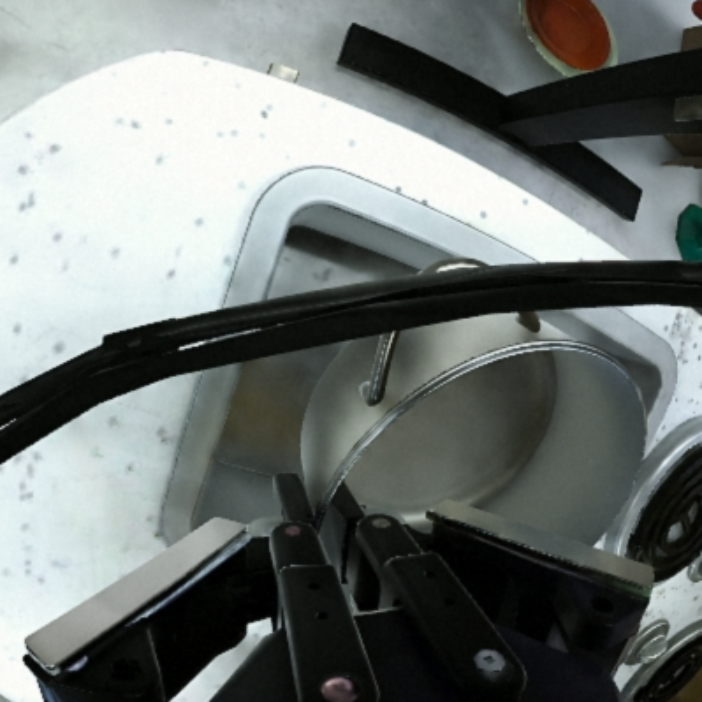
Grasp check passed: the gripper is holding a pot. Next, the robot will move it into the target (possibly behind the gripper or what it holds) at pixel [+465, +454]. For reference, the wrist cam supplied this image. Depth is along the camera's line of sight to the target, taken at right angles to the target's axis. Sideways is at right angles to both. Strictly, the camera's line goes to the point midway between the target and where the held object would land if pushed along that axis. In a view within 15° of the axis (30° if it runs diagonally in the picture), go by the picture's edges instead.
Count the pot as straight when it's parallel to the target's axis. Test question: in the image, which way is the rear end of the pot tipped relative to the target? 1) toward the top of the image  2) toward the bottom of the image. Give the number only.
2
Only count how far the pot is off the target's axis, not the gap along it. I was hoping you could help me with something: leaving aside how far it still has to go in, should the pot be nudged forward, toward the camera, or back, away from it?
back
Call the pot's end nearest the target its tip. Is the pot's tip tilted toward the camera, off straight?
Yes.
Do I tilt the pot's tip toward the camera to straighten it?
No.
